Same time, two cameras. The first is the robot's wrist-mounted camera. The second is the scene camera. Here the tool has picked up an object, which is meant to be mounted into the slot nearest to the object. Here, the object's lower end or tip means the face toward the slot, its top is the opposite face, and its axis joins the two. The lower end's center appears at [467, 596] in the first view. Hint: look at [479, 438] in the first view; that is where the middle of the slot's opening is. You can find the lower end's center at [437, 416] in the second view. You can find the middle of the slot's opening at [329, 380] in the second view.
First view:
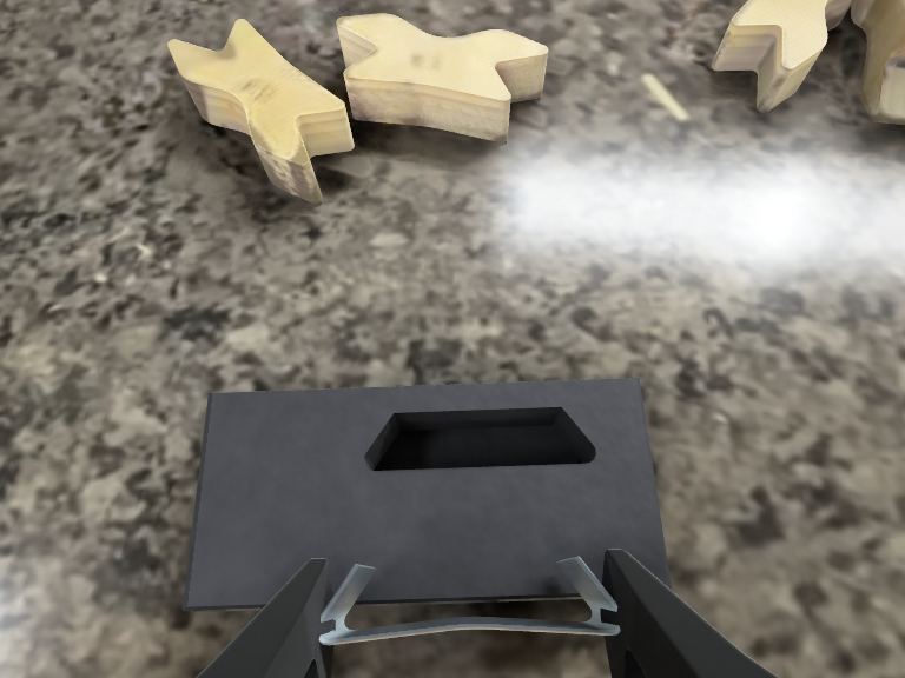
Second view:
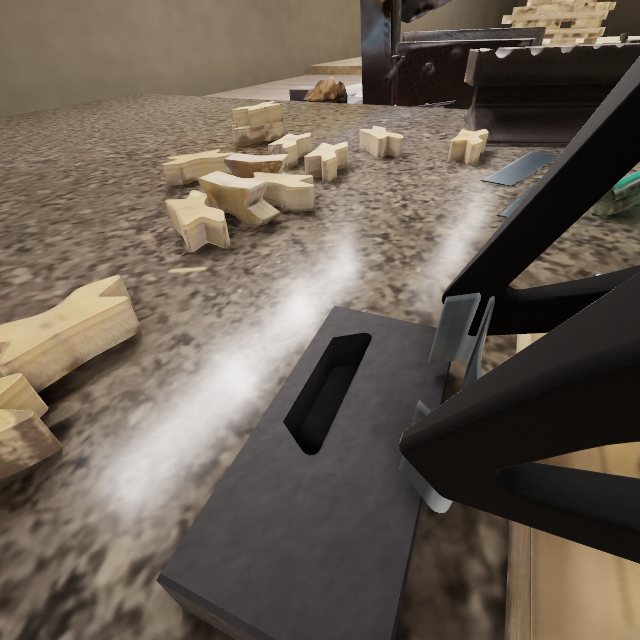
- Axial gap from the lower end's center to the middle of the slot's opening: 2.7 mm
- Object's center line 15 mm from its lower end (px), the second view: [452, 375]
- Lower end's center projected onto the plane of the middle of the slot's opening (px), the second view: [436, 423]
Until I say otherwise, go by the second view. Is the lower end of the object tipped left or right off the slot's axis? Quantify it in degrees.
Left, 3°
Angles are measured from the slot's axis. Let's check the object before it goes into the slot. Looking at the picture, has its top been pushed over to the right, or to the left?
Right
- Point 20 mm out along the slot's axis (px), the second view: [328, 326]
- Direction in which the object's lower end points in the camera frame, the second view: [-0.01, 0.77, 0.64]
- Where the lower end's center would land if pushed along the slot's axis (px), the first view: [467, 597]
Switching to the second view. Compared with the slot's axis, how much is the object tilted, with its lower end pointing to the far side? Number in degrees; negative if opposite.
0
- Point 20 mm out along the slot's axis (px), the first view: [481, 409]
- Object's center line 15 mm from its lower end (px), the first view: [468, 598]
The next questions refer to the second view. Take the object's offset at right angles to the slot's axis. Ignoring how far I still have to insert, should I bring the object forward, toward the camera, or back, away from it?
I should bring it back.
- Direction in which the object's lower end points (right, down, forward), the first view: [0.01, 0.35, 0.94]
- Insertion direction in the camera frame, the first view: [0.02, 0.40, 0.92]
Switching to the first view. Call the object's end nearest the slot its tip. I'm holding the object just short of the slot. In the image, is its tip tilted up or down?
Up
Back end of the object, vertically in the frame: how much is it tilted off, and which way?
3°, down
